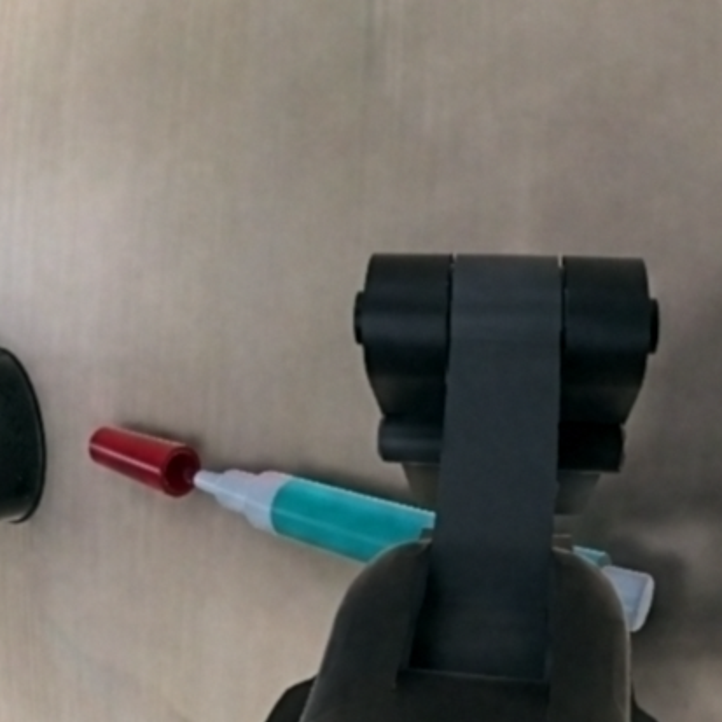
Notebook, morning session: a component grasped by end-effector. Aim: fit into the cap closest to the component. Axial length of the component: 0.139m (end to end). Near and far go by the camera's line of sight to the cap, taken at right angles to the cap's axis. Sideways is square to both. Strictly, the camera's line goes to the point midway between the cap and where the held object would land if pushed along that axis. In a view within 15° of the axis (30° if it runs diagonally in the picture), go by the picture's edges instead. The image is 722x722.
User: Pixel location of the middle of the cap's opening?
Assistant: [181, 471]

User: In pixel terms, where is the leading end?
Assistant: [185, 474]

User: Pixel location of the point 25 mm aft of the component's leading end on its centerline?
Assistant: [242, 492]

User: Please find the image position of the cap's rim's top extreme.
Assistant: [187, 452]

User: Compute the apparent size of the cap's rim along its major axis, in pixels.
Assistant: 40

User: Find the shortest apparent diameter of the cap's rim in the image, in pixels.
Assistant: 30

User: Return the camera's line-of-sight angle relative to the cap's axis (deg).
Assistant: 41.6

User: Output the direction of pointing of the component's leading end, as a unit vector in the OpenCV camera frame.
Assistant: [-0.67, -0.07, 0.74]

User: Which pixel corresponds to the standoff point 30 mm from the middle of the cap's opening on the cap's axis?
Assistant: [248, 494]

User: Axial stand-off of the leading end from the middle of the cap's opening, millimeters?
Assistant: 5 mm

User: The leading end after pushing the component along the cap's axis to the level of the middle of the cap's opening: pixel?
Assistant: [176, 471]

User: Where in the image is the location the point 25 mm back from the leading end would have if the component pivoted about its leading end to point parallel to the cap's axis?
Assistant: [242, 493]

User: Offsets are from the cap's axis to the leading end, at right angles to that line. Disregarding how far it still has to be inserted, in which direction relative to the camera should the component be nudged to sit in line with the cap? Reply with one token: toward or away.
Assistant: away

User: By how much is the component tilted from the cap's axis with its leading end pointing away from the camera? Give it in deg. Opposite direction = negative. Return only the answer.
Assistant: 0.7

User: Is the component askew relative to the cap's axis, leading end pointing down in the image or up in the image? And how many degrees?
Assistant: 0.3° down
